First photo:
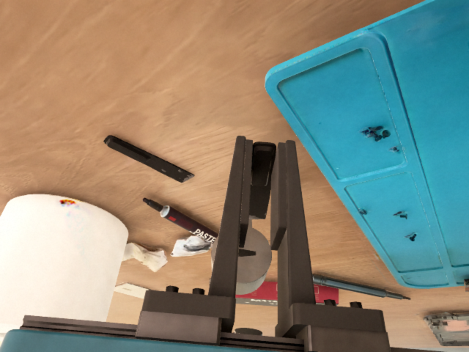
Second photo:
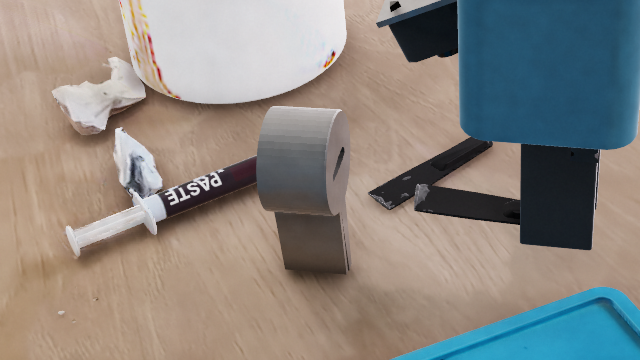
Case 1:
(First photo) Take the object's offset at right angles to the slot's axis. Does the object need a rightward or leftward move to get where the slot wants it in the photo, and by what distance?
Leftward, 2.2 mm
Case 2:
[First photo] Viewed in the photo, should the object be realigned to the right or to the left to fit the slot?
Left
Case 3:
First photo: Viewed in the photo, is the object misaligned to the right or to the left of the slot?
Right
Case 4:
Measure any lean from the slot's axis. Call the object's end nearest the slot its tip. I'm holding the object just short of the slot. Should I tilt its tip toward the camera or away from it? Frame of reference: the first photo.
Away from the camera.
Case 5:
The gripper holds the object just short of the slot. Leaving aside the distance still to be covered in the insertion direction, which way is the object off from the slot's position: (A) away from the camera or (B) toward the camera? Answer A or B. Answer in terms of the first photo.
A
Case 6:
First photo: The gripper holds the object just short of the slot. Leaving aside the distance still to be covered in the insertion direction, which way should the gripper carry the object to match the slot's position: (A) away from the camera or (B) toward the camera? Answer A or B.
B
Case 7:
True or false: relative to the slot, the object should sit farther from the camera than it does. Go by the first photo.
False
